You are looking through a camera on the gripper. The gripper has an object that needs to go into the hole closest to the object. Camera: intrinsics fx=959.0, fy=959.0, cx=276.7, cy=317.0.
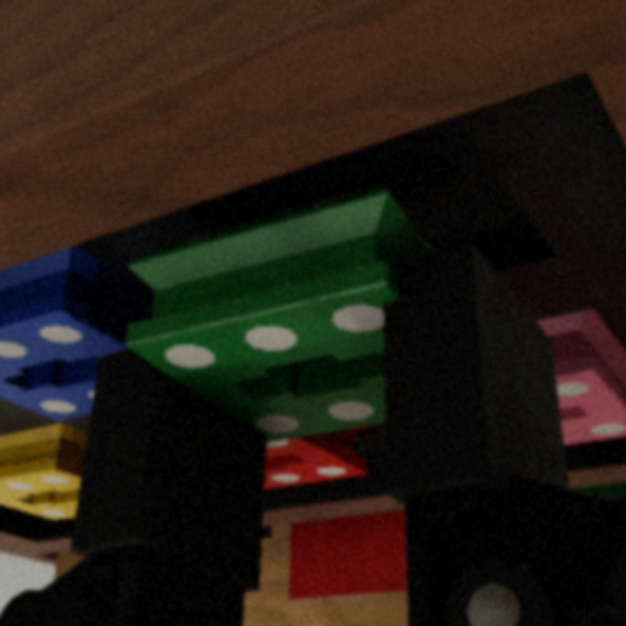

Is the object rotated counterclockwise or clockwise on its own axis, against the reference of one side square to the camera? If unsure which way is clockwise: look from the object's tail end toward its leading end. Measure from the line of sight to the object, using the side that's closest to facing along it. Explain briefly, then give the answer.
Across its leading end, its midline runs from (209, 303) to (434, 247)
Square to the camera, that would run from (191, 274) to (440, 278)
So it's rolled about 27° counterclockwise
So: Counterclockwise
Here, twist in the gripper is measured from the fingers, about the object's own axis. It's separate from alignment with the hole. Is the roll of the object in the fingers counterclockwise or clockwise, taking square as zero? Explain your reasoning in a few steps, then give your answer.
Across its leading end, its midline runs from (209, 303) to (434, 247)
Square in the fingers, that would run from (215, 307) to (429, 241)
So it's rolled about 5° clockwise
So: Clockwise
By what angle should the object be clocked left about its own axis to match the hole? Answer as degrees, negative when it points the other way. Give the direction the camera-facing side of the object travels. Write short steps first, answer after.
Across its leading end, its midline runs from (209, 303) to (434, 247)
Matched to the hole, that would run from (214, 307) to (430, 242)
So it's rolled about 4° right
So: 4
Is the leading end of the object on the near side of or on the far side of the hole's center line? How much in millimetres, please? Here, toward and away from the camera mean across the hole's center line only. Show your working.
Leading end at (315, 276), hole at (374, 231)
Gap along the axis ≈ 4.8 mm
Pushed straight in, it lands at (316, 234)
Its miss has a component of 1.7 px to the far side
Scale that way ≈ 5.07 px/mm
Offset = 1.7 / 5.07 = 0.3 mm
So: Far side, 0.3 mm
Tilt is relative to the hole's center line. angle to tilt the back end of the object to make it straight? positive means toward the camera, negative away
-4°
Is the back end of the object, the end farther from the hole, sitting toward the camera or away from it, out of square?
Toward the camera
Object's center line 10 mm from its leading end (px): (314, 367)
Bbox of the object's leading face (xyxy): [141, 172, 475, 352]
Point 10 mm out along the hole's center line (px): (376, 322)
